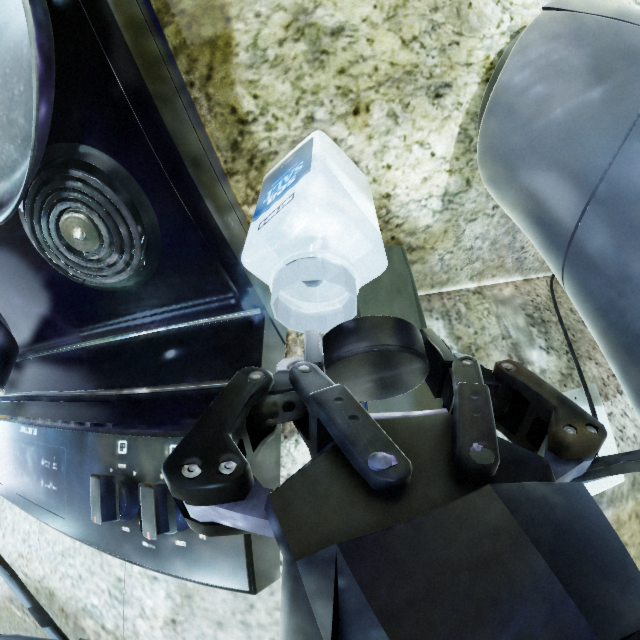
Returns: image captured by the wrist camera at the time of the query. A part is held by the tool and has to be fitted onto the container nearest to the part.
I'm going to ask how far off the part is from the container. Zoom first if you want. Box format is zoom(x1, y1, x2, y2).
zoom(170, 170, 500, 500)
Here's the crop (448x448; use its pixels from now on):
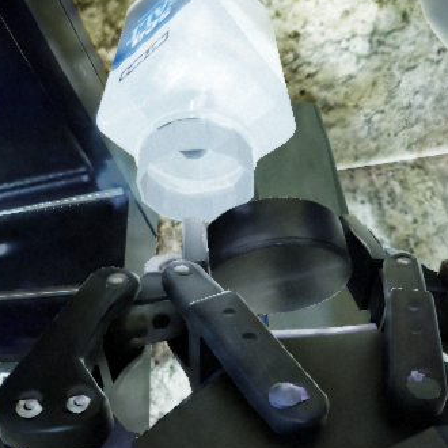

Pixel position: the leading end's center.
x=272, y=241

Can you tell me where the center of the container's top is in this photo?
x=196, y=188

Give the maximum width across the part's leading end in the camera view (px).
141 px

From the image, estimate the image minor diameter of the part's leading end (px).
78 px

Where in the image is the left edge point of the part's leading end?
x=201, y=245

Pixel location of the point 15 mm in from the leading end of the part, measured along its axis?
x=277, y=275

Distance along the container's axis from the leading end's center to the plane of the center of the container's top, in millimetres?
25.5 mm

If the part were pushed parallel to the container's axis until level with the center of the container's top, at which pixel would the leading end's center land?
x=266, y=190

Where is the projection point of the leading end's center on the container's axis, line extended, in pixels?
x=195, y=240

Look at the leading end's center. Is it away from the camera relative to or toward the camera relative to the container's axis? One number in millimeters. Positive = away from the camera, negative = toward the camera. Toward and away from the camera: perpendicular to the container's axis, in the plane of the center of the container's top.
3.8

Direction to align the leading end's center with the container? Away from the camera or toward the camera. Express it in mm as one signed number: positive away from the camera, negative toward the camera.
-3.8
